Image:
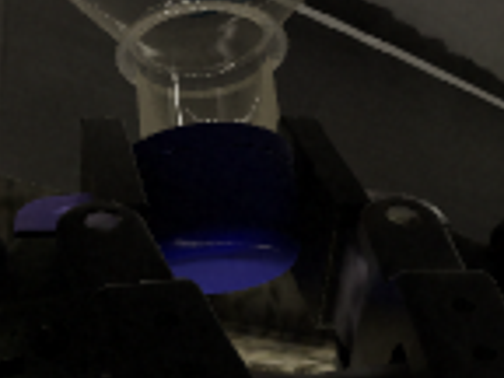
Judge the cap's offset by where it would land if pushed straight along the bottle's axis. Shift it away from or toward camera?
Away
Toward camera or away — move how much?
5.4 mm away from the camera.
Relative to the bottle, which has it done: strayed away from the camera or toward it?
toward
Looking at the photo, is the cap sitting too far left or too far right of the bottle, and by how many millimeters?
Too far left, 1.5 mm
